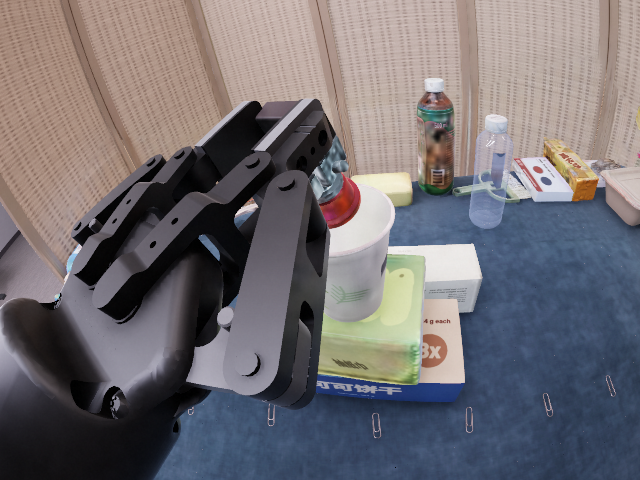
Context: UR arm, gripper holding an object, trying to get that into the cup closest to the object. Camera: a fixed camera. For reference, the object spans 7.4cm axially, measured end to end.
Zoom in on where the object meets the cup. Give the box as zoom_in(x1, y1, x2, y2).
zoom_in(210, 80, 470, 340)
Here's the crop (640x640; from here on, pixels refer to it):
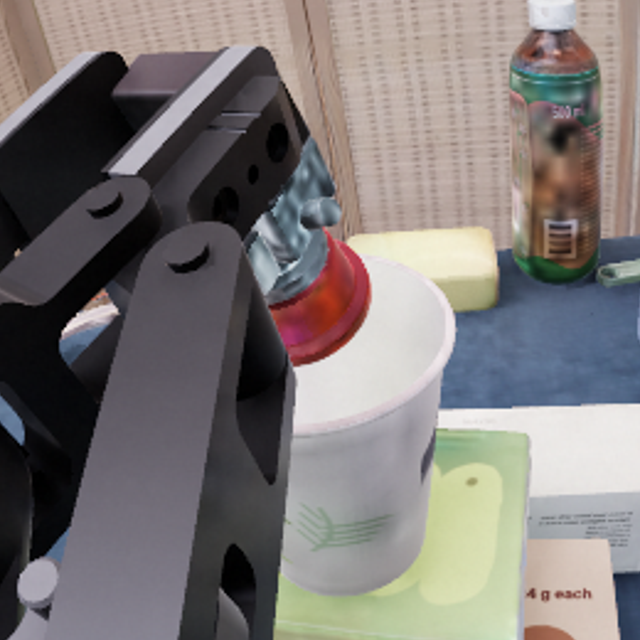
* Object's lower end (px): (302, 306)
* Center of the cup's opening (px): (310, 330)
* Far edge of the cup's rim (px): (295, 262)
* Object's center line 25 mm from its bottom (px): (267, 245)
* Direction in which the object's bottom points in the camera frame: [0.35, 0.46, 0.82]
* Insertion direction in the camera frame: [0.20, 0.74, 0.64]
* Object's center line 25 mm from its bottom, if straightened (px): (283, 220)
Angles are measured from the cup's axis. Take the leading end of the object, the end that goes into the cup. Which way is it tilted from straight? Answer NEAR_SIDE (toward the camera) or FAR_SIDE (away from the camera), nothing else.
FAR_SIDE
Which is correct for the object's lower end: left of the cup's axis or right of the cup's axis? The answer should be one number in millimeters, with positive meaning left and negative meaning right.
+1
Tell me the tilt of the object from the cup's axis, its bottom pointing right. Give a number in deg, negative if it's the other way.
+11
